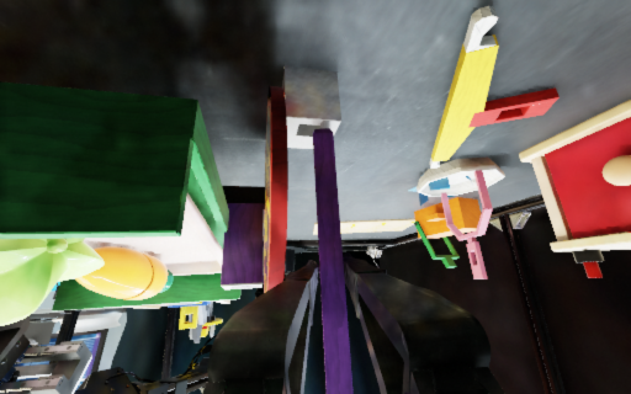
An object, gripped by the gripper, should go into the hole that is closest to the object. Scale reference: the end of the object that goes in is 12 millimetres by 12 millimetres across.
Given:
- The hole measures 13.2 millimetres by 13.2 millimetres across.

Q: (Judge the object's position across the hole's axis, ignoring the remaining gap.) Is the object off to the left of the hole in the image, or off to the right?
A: It's off to the right.
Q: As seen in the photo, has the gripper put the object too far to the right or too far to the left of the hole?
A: It has put it too far to the right.
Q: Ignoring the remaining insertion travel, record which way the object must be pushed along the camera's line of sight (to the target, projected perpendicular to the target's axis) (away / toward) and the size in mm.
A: Away, 2.2 mm
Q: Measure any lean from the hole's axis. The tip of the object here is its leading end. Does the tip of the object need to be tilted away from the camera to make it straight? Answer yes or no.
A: yes
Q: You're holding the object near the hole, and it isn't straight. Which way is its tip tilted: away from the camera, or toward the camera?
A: toward
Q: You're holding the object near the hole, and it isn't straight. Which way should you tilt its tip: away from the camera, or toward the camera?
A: away
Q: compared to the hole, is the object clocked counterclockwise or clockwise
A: counterclockwise
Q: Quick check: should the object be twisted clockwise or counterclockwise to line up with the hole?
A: clockwise
